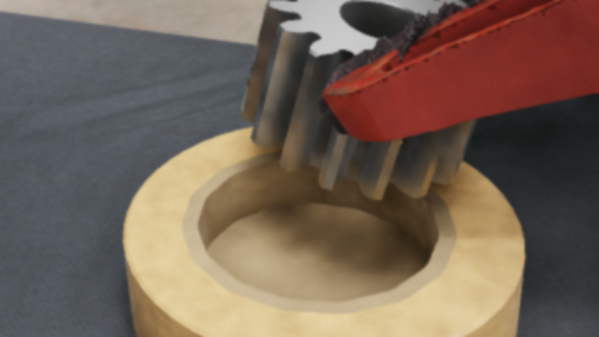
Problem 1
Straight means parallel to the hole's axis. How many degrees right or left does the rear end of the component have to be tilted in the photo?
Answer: 13° left.
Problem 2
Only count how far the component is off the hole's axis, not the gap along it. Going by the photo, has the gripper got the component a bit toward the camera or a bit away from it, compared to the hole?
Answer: A bit away from the camera, 16 mm.
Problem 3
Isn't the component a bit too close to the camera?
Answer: No
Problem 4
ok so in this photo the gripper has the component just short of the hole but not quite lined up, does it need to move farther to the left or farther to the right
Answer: farther to the left
